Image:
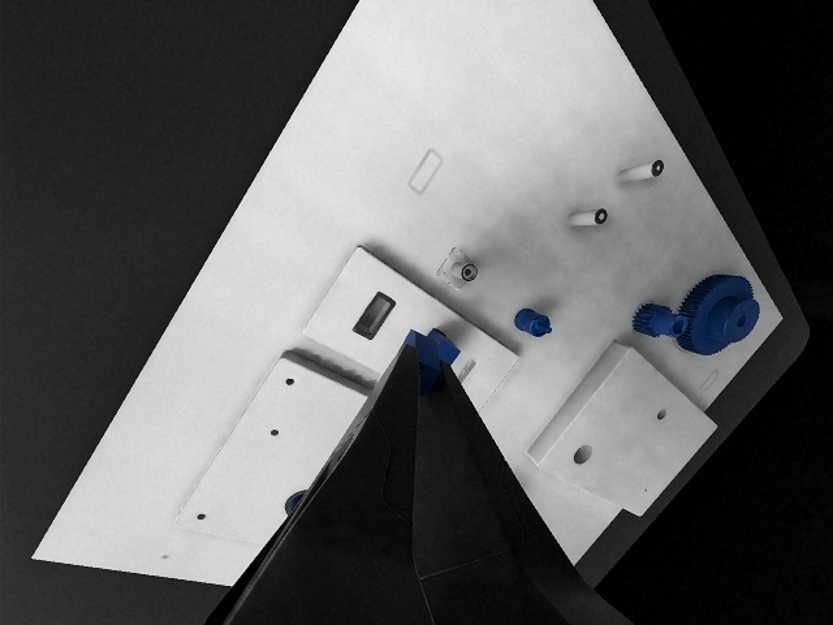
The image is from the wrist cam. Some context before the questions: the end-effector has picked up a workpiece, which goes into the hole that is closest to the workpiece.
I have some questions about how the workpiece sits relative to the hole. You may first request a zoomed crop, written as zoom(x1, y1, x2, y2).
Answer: zoom(310, 260, 450, 400)
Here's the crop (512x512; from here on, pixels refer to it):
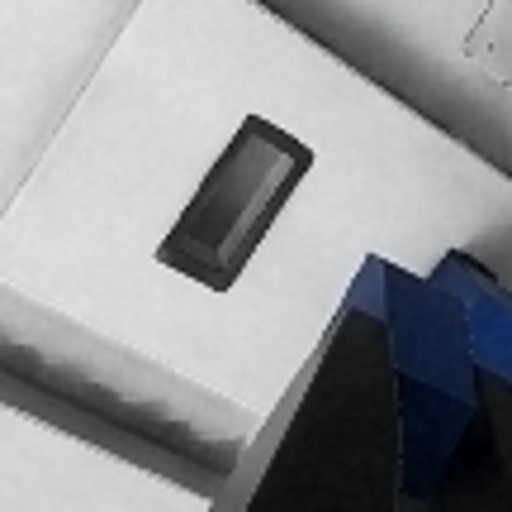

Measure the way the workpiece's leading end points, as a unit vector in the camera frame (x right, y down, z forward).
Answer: [-0.21, -0.19, 0.96]

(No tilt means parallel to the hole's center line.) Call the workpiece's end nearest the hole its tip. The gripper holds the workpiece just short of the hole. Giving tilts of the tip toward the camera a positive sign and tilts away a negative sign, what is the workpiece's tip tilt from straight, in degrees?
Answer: -4.5°

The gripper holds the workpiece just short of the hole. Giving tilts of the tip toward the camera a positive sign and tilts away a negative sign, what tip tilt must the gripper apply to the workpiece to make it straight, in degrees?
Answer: +4.5°

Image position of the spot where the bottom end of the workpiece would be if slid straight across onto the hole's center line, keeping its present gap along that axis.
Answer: (258, 283)

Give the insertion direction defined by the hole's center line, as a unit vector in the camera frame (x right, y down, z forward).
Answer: [-0.23, -0.26, 0.94]

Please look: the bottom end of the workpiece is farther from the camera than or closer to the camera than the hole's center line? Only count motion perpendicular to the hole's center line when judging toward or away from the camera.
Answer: Farther

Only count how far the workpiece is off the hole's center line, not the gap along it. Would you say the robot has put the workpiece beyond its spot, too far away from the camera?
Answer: Yes

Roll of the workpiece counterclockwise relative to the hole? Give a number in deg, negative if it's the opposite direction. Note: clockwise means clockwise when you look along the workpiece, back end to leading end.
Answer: 5.3

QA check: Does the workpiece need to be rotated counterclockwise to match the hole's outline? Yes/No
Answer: No

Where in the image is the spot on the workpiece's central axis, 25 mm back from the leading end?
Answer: (405, 432)

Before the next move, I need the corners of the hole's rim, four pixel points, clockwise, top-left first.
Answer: (252, 132), (297, 161), (221, 275), (175, 249)

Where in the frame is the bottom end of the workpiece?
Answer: (355, 334)

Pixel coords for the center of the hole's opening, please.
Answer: (236, 205)

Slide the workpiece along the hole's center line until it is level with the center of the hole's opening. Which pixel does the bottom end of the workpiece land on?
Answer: (313, 247)

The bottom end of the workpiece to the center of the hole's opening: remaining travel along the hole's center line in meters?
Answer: 0.0305 m
